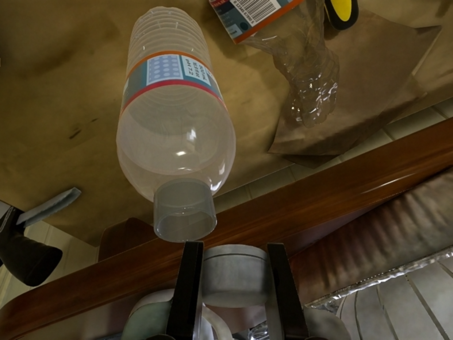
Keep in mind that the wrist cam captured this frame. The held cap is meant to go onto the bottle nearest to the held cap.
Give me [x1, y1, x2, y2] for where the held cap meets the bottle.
[130, 140, 330, 340]
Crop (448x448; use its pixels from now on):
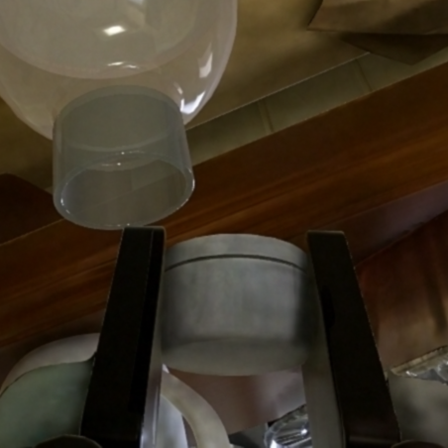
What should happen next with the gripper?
Swing the held cap's rear end 10.6 degrees to the right and 4.1 degrees nearer to the camera, pivoting on its leading end. Shift the held cap 16.9 mm to the left and 3.1 mm nearer to the camera. Then slide it straight on.
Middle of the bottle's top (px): (125, 195)
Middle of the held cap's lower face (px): (232, 263)
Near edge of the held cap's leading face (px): (231, 231)
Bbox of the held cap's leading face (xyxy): [156, 232, 308, 289]
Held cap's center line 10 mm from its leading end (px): (233, 323)
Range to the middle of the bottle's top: 11.4 cm
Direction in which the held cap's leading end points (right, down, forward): [0.00, -0.77, 0.63]
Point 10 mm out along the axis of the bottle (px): (130, 244)
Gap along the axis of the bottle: 15.6 mm
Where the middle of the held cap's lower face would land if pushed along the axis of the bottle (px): (215, 187)
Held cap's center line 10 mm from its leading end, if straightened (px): (244, 321)
